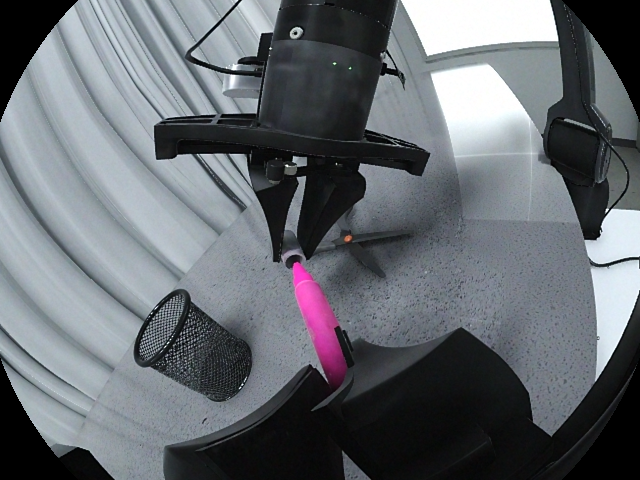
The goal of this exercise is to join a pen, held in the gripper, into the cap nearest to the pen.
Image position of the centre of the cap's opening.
(294, 262)

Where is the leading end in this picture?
(295, 263)

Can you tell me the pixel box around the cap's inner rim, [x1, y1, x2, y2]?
[285, 254, 303, 270]

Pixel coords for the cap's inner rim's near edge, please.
(291, 255)

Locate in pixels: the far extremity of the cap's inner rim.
(297, 269)

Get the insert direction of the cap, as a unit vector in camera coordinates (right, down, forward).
[-0.31, -0.49, 0.82]

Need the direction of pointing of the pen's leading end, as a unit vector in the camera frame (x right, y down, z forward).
[-0.32, -0.52, 0.79]

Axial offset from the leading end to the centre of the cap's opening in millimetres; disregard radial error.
4 mm

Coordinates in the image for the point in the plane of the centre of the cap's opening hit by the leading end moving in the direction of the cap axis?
(294, 259)

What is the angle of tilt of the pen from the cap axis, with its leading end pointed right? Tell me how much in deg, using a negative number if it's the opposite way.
0

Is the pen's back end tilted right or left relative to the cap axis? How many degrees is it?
0°

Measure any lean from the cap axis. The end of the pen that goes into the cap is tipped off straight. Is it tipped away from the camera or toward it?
toward

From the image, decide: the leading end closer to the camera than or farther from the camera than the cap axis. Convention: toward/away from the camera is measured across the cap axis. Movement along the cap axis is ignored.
Closer

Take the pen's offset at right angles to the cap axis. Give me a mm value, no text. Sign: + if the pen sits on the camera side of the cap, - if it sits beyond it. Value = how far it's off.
2
